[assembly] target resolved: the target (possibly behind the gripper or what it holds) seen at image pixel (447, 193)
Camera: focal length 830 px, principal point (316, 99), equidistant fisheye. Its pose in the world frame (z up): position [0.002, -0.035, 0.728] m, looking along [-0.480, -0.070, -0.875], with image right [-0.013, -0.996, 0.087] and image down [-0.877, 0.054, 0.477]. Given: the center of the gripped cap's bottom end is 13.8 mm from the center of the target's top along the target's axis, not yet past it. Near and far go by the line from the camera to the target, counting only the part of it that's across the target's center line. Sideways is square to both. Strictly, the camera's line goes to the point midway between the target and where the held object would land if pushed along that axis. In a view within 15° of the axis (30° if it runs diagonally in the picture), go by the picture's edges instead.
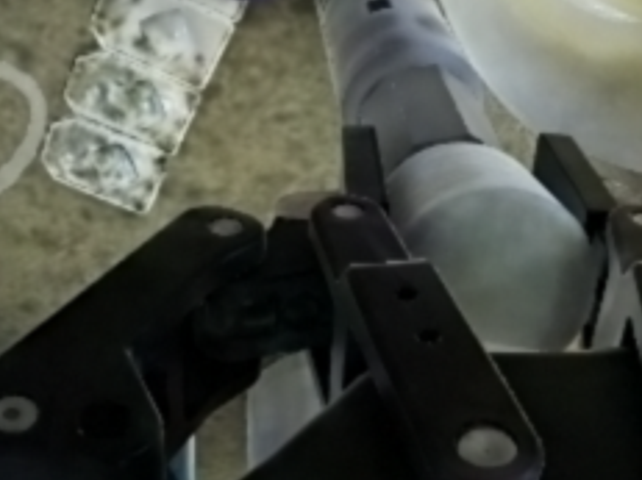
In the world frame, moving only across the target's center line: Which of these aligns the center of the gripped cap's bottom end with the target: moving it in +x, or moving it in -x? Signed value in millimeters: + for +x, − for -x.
-2.0
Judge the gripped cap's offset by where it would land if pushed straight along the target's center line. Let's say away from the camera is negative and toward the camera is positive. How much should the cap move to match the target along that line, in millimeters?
-2.3 mm
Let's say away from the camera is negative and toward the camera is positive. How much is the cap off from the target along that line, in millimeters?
+2.3 mm
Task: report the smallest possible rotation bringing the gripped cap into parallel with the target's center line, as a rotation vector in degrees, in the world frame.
[5, -21, 0]
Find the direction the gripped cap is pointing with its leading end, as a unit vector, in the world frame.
[-0.35, -0.09, -0.93]
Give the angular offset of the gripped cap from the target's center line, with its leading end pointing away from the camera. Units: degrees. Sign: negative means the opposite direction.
21
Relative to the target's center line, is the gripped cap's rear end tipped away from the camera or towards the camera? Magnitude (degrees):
towards, 21°
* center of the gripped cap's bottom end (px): (457, 225)
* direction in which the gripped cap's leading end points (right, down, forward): [0.01, -0.14, 0.99]
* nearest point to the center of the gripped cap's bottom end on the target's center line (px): (461, 232)
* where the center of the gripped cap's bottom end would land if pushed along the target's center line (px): (442, 186)
